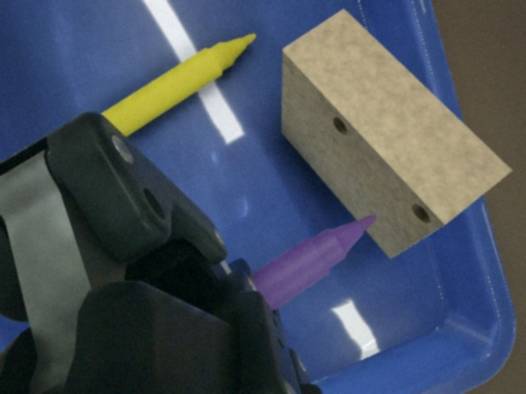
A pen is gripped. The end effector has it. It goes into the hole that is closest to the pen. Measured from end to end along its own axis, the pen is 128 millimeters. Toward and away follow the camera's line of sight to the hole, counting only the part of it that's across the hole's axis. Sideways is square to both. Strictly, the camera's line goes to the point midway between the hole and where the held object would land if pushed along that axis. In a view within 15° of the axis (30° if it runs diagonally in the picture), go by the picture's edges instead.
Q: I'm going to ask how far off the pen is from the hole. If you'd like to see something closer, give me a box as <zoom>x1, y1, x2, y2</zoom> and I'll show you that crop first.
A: <zoom>300, 150, 460, 310</zoom>
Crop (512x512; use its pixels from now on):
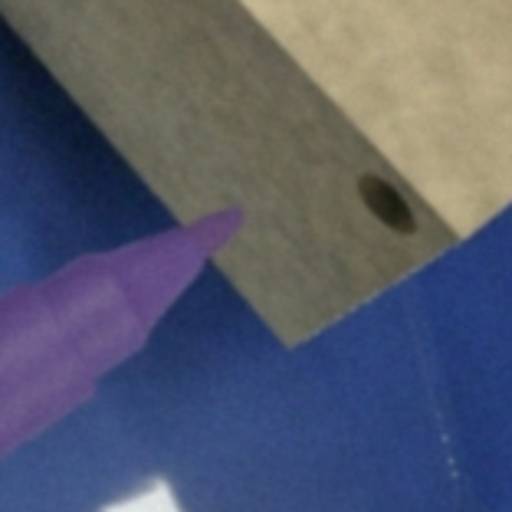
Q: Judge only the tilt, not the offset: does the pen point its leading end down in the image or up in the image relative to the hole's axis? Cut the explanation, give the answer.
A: down
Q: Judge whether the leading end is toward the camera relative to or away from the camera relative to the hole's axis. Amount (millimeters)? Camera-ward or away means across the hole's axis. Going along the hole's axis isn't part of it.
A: away, 8.7 mm
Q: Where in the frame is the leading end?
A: (243, 211)
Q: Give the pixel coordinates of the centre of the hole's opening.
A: (385, 204)
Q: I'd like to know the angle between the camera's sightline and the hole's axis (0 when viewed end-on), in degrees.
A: 65°
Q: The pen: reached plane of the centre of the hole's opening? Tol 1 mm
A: no
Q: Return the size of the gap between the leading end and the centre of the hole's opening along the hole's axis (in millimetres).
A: 10.3 mm
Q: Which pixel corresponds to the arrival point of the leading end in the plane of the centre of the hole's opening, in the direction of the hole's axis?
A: (306, 161)
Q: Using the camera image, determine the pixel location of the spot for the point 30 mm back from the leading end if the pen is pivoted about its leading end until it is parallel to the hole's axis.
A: (49, 360)
